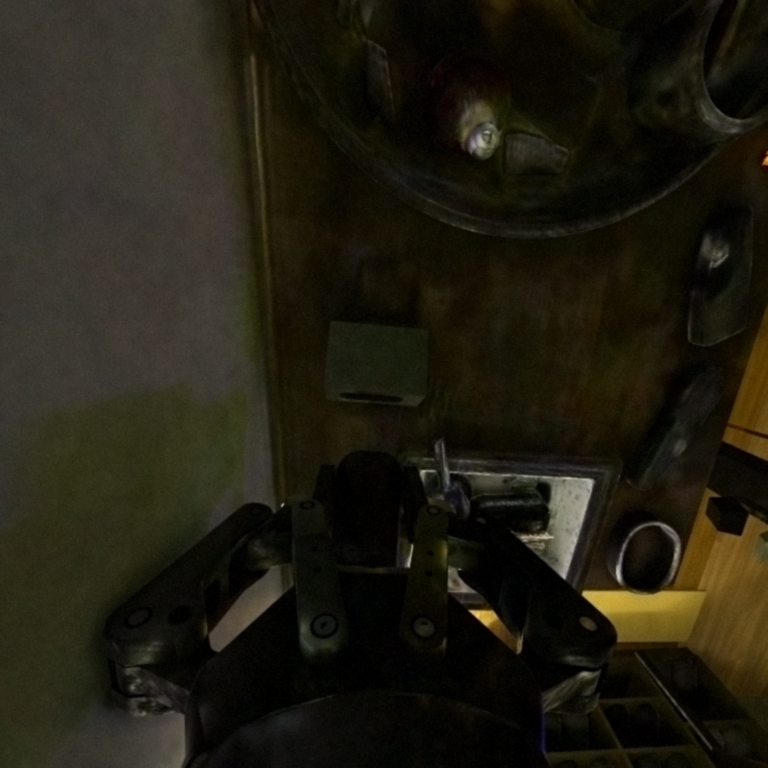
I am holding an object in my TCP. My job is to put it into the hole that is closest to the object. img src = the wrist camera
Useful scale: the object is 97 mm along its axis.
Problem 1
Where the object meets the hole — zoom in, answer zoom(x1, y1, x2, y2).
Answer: zoom(240, 340, 540, 640)
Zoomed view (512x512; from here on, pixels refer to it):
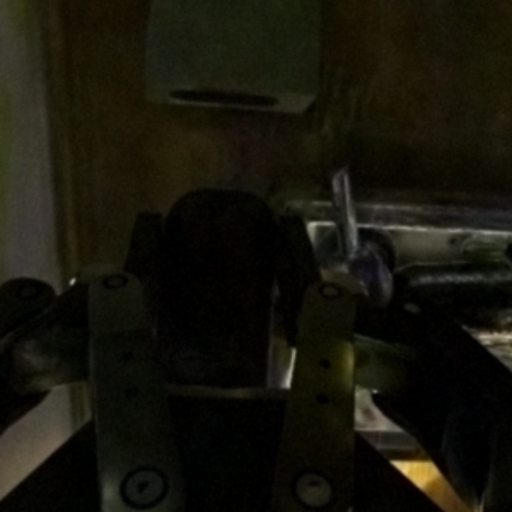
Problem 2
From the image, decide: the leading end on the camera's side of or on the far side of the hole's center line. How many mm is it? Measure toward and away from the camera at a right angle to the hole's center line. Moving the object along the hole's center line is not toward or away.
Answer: Unclear from this view: probably between 15.0 mm to the camera's side and 5.0 mm to the camera's side. I'd look again from closer, or from another side.
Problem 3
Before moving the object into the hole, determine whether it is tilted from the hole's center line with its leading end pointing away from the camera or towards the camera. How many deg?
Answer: Towards, 12°
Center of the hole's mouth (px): (223,98)
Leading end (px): (223,188)
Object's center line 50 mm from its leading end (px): (211,350)
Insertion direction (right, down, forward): [0.05, -0.96, 0.29]
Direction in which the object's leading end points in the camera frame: [0.07, -0.99, 0.09]
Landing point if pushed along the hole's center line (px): (229,93)
